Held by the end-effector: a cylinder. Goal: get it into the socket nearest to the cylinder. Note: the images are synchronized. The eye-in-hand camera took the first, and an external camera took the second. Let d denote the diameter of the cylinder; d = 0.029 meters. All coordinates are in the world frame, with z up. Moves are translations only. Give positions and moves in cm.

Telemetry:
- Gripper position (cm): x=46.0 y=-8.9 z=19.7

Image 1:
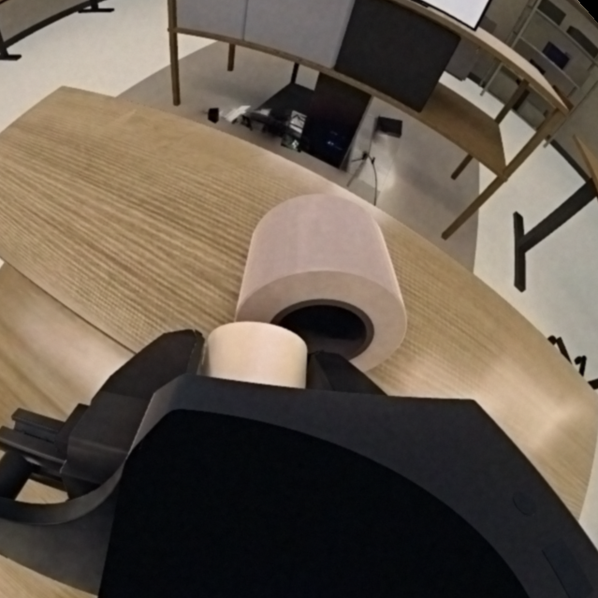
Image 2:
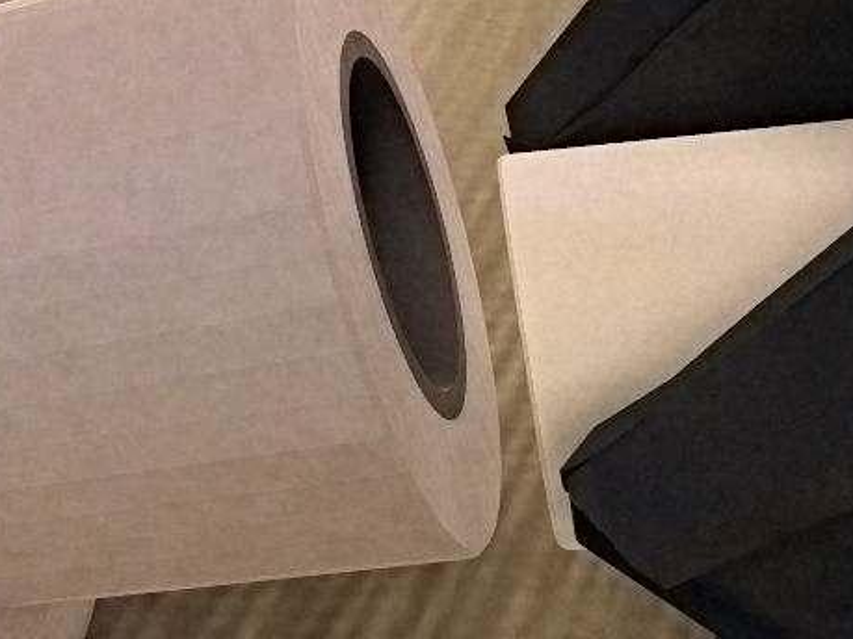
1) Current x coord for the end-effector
46.0
